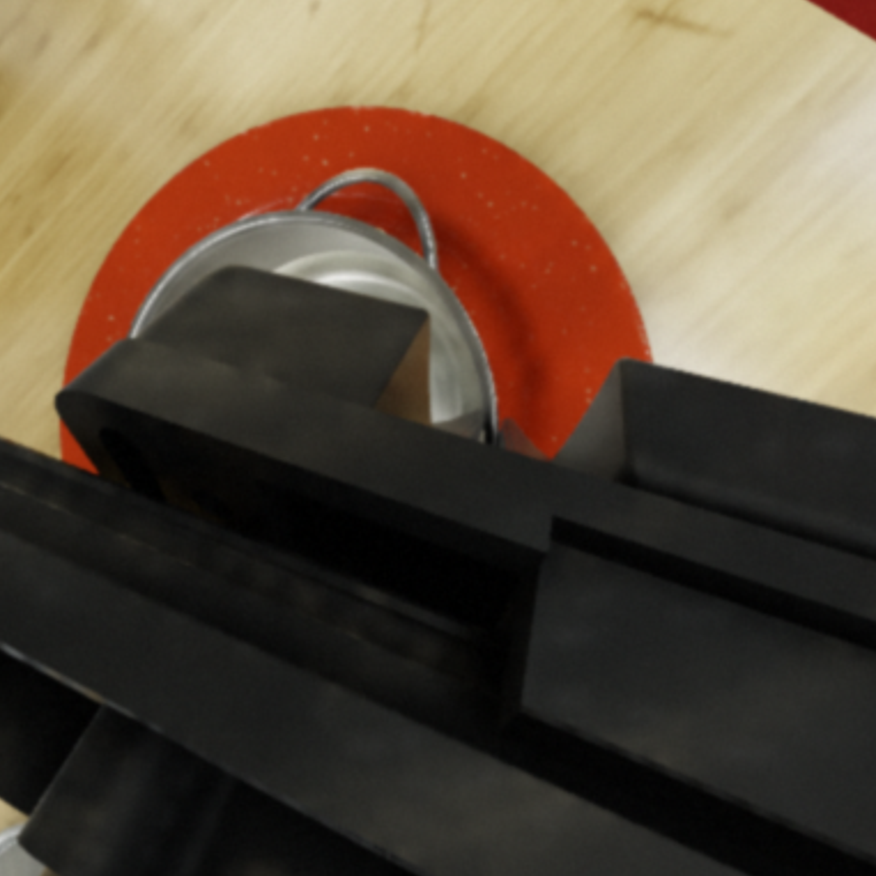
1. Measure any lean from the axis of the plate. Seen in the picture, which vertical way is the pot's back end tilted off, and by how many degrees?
Down, 6°

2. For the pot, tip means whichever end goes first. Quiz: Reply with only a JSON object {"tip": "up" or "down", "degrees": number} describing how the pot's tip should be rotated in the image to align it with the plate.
{"tip": "down", "degrees": 6}

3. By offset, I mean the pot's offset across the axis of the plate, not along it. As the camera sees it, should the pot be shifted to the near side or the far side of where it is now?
the far side

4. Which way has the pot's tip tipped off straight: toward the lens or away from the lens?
Toward the lens, by 2°.

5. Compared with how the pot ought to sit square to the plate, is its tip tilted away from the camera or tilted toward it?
Toward it
